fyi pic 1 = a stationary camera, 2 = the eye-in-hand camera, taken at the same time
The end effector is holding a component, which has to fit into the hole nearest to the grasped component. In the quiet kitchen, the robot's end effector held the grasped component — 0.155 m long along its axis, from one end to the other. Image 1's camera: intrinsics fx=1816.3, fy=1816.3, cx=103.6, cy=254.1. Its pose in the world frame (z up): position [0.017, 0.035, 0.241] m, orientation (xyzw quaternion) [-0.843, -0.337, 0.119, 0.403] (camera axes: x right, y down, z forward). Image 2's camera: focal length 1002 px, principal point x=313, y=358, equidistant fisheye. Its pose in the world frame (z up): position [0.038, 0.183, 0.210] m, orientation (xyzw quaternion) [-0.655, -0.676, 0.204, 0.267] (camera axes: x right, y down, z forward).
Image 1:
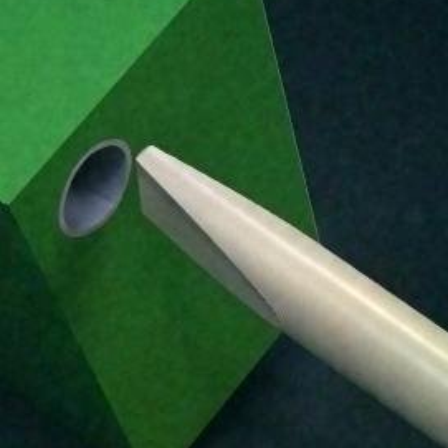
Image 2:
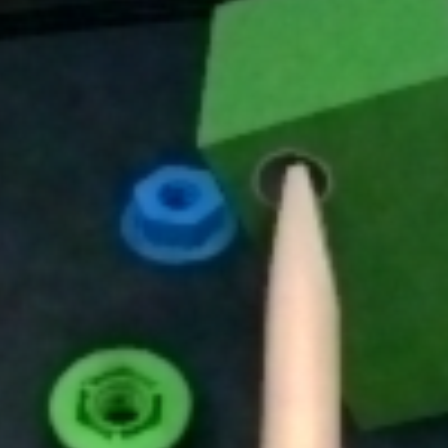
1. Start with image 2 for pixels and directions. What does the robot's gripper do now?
Swing the component's back end 5 deg closer to the camera, pivoting on its leading end. Shift the component 2 mm left and 5 mm farther from the camera. Then slide it straight in.

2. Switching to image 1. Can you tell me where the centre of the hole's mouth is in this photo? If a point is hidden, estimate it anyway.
x=95, y=188

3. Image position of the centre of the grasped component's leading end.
x=144, y=177

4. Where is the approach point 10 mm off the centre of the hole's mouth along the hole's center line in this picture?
x=149, y=221

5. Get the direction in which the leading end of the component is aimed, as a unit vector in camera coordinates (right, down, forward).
[-0.74, -0.54, 0.41]

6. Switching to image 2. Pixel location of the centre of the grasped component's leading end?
x=304, y=187

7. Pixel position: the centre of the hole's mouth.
x=292, y=182

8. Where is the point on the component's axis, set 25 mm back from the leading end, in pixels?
x=303, y=294

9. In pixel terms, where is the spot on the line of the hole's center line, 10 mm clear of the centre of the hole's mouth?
x=292, y=217

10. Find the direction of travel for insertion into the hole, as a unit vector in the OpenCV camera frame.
[-0.01, -0.78, 0.63]

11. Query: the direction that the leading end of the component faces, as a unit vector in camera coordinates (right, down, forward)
[0.01, -0.83, 0.55]

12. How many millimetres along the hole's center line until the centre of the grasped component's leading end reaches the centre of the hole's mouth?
7 mm

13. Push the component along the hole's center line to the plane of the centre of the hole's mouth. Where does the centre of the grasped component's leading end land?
x=304, y=163

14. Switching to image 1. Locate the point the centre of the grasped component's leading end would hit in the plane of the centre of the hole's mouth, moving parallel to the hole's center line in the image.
x=107, y=155
